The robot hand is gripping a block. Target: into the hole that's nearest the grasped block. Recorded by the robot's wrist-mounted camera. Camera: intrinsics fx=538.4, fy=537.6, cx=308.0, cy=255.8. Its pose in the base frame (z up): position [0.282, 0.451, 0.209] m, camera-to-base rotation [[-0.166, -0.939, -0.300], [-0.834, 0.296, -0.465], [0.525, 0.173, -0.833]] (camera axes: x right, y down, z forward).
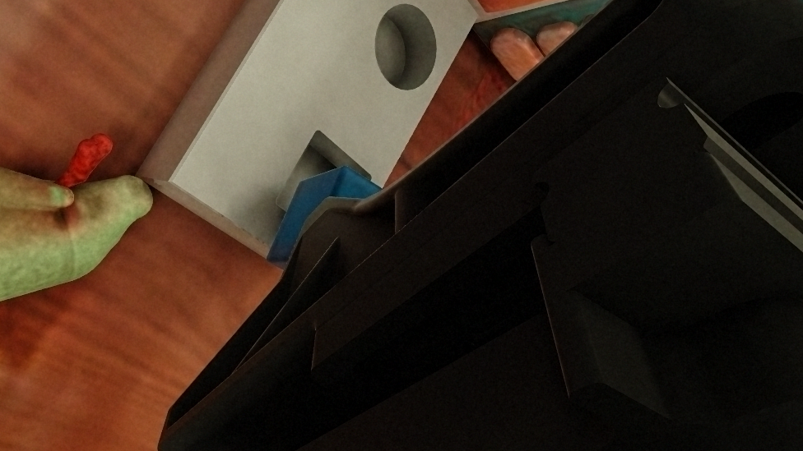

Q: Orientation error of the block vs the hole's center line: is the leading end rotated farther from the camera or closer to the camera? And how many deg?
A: farther, 7°

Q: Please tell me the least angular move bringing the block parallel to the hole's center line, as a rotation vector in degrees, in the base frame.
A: [1, -13, 0]

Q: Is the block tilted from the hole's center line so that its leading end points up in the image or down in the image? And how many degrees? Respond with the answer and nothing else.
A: down, 11°

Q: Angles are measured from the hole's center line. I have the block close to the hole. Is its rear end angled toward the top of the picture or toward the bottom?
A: Top

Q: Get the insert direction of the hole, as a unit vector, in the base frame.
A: [0.00, 0.00, -1.00]

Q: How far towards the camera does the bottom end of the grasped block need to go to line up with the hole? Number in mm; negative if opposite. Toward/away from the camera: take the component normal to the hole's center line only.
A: -7.6

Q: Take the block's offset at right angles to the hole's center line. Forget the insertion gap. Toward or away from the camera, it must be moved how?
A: Away from the camera

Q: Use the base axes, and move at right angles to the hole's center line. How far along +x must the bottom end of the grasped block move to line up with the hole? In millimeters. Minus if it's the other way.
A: 13.6

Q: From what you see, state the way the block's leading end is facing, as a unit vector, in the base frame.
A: [-0.22, -0.03, -0.98]

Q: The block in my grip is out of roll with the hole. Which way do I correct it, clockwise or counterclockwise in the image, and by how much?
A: Clockwise, by 4°.

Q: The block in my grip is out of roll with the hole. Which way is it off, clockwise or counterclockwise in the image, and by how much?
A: Counterclockwise, by 4°.

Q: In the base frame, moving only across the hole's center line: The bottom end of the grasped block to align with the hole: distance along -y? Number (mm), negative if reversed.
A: 14.5

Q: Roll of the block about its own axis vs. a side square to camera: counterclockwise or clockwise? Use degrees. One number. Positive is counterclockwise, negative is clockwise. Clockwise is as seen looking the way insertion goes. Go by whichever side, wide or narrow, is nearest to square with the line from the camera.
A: -32
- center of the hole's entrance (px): (325, 189)
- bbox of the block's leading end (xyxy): [263, 179, 368, 298]
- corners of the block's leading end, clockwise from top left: (298, 179), (368, 220), (337, 298), (263, 261)
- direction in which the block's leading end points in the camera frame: [-0.45, 0.03, 0.89]
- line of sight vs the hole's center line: 34°
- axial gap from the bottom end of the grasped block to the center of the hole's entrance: 12.9 mm
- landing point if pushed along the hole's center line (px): (299, 234)
